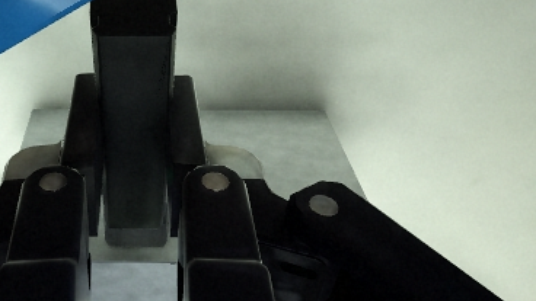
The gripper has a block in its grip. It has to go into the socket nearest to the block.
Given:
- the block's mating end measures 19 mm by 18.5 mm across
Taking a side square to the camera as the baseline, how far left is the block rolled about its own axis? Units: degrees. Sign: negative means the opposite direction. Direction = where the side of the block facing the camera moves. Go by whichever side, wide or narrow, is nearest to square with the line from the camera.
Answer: 0
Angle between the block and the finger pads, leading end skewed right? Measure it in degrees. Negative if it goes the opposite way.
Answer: -1
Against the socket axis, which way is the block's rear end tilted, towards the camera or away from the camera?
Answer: towards
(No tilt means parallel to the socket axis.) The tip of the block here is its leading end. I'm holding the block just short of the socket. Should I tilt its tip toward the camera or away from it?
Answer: Toward the camera.
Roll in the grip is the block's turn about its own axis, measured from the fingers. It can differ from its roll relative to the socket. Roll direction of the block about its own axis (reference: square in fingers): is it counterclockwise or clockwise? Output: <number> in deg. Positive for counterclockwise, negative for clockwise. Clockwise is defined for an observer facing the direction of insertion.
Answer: 0
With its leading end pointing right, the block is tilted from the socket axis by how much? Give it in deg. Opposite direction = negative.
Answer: 0
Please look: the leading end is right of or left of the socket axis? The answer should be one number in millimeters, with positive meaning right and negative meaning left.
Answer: -0.5
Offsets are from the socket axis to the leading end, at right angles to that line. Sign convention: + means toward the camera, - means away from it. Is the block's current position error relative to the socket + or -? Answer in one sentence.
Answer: The error is +.
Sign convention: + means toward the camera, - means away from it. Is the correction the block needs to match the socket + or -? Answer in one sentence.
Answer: The correction is -.
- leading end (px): (133, 205)
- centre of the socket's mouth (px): (135, 223)
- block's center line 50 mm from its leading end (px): (132, 79)
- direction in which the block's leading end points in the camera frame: [0.01, 0.66, 0.75]
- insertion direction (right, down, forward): [0.01, 0.79, 0.62]
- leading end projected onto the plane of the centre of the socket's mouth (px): (133, 236)
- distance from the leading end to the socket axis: 6.0 mm
